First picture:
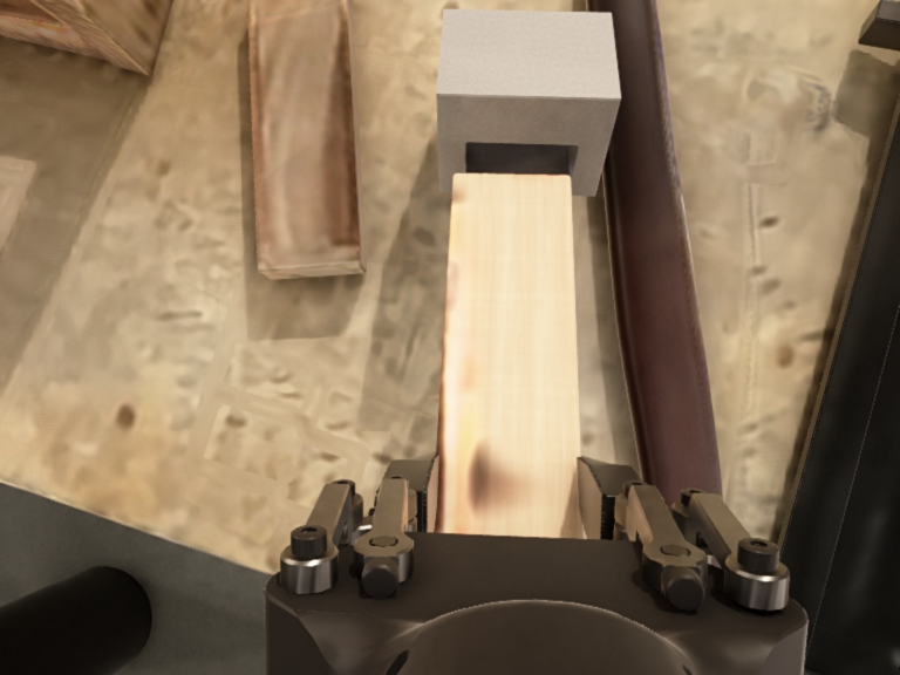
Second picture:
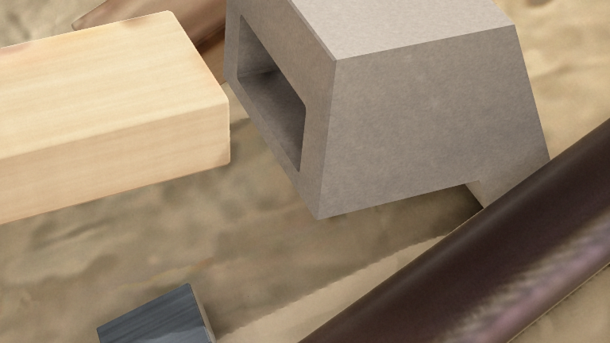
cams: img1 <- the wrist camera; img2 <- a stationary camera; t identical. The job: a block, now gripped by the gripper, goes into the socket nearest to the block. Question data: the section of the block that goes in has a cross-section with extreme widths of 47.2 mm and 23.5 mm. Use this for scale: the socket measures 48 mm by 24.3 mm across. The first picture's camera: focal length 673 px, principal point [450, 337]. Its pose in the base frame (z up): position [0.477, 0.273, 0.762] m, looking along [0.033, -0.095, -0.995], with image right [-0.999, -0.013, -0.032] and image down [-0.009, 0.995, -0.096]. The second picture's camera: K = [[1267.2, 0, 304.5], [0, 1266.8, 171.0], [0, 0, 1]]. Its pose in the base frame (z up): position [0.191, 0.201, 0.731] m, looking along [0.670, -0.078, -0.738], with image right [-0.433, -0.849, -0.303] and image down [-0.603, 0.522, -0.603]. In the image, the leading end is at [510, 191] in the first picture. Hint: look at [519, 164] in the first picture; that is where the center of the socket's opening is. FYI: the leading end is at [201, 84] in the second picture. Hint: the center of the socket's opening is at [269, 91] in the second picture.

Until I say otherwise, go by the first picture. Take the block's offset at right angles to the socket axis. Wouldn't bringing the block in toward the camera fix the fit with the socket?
No
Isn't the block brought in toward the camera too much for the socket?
Yes
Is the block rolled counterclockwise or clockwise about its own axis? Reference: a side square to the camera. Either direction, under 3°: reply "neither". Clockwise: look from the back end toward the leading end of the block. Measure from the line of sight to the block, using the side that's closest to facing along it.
neither
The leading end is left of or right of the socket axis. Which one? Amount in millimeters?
left, 4 mm
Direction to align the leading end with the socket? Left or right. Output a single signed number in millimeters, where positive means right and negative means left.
+4
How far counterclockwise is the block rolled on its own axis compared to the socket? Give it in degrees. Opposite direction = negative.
+2
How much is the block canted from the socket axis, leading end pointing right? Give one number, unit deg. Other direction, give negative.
0
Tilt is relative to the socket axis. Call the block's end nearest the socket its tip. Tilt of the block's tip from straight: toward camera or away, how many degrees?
Toward, 3°
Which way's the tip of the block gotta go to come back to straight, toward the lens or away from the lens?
Away
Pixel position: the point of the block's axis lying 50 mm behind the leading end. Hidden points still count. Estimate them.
[509, 295]
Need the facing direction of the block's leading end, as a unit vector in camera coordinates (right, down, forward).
[0.05, -0.89, 0.45]
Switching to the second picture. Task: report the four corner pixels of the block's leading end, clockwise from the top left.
[171, 7], [230, 98], [232, 165], [175, 72]
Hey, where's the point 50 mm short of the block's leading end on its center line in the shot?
[29, 126]
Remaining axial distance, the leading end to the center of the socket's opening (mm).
20 mm
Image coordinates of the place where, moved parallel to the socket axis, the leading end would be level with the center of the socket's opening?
[264, 72]
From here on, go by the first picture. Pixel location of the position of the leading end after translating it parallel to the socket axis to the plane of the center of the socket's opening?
[510, 157]
